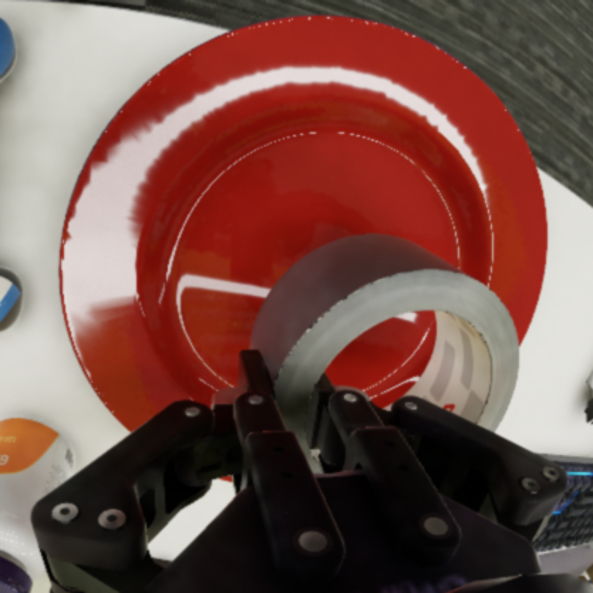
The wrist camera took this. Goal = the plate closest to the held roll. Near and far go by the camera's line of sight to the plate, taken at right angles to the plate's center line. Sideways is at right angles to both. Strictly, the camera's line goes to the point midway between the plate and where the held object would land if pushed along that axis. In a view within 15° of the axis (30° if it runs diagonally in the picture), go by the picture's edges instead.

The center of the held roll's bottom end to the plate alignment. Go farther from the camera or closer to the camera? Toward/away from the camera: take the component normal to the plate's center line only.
Closer
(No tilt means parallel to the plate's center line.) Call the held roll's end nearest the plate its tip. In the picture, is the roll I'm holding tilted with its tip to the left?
Yes
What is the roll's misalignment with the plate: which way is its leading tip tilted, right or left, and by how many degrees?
Left, 3 degrees
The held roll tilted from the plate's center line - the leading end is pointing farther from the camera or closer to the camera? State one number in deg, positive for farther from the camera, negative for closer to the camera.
4
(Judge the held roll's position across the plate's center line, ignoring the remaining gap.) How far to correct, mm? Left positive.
1.3 mm
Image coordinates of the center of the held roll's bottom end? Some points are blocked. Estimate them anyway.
(363, 347)
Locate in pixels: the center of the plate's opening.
(335, 308)
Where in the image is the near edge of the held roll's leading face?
(303, 255)
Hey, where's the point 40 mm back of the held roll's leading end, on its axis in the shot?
(399, 396)
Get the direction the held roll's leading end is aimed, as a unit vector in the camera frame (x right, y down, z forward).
[-0.01, -0.44, 0.90]
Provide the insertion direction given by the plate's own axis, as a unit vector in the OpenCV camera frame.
[-0.02, -0.51, 0.86]
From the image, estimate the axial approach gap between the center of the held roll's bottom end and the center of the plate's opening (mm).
23.7 mm
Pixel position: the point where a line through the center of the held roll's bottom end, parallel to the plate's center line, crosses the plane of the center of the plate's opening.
(347, 321)
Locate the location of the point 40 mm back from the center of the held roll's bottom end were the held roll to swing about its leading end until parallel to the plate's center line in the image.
(397, 404)
